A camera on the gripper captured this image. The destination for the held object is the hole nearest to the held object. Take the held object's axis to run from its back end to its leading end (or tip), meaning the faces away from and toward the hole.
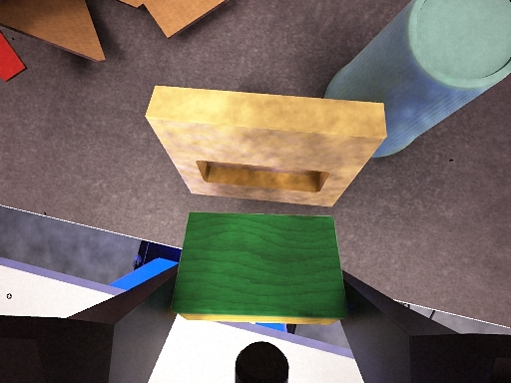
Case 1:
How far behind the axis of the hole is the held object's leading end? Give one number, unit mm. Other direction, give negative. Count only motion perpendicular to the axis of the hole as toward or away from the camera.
-4
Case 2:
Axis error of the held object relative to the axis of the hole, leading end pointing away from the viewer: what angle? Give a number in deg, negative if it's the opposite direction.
10
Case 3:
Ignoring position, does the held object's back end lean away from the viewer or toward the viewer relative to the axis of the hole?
toward
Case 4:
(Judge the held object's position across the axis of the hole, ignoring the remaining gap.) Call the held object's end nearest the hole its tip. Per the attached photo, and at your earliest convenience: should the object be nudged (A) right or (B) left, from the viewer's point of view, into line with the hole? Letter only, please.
B
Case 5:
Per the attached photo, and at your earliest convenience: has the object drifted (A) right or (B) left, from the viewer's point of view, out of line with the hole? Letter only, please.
A
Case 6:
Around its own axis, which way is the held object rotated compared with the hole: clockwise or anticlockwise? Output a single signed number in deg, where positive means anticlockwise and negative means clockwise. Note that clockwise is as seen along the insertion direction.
0
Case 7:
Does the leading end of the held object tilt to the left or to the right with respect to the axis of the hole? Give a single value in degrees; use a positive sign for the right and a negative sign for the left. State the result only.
-4
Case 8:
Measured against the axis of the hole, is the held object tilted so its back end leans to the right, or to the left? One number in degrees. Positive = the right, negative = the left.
4
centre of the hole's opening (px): (261, 177)
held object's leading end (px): (260, 224)
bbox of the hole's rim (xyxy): [194, 159, 330, 192]
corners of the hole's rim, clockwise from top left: (194, 159), (330, 172), (319, 192), (204, 182)
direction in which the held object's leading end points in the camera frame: [0.03, -0.84, 0.54]
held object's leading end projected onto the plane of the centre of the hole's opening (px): (265, 174)
